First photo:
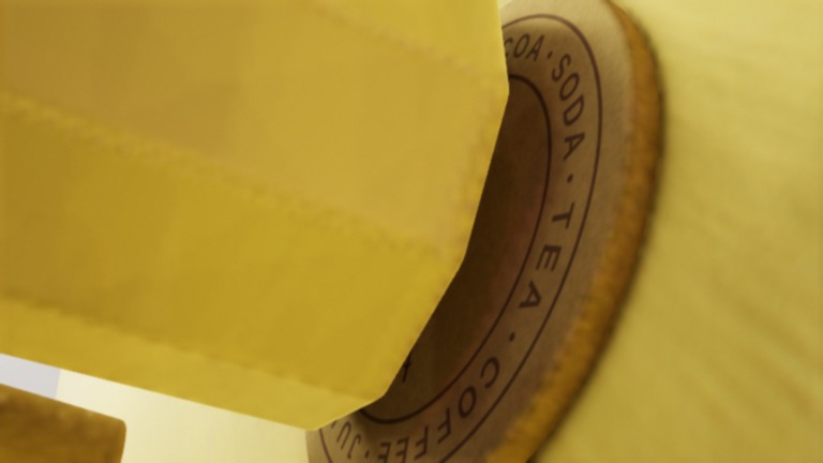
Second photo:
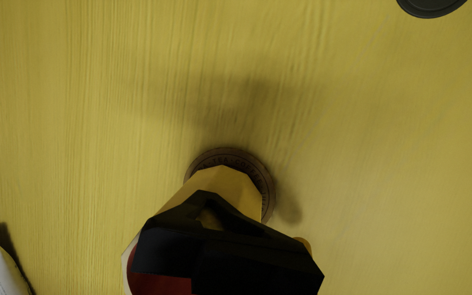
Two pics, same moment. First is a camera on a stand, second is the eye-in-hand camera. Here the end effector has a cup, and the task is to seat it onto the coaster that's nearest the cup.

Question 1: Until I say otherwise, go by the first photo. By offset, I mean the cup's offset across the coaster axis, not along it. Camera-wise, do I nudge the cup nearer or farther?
nearer
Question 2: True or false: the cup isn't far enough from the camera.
False
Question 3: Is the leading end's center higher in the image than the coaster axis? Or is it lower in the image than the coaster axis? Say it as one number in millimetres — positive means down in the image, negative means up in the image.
-3.3
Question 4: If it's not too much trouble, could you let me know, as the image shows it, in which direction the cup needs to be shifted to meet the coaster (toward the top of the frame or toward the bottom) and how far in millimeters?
Toward the bottom of the frame, 3.3 mm
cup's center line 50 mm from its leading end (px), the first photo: (100, 95)
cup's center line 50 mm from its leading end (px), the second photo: (209, 232)
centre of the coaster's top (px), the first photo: (435, 243)
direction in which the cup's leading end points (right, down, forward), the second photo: [0.15, -0.23, 0.96]
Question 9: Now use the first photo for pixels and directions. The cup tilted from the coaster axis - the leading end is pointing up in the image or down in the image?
up
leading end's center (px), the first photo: (388, 202)
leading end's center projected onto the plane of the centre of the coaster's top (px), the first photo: (430, 220)
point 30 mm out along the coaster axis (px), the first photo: (276, 174)
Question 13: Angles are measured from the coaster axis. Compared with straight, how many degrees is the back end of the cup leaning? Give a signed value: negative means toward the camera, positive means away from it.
+2°
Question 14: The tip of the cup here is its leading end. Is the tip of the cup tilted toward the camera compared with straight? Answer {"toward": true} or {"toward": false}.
{"toward": true}
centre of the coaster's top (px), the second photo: (227, 194)
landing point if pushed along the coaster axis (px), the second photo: (224, 200)
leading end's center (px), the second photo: (222, 203)
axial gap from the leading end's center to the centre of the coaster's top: 8.7 mm
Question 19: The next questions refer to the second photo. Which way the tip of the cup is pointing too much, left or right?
It points too much to the left.
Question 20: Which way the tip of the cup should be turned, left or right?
It should be turned to the right.
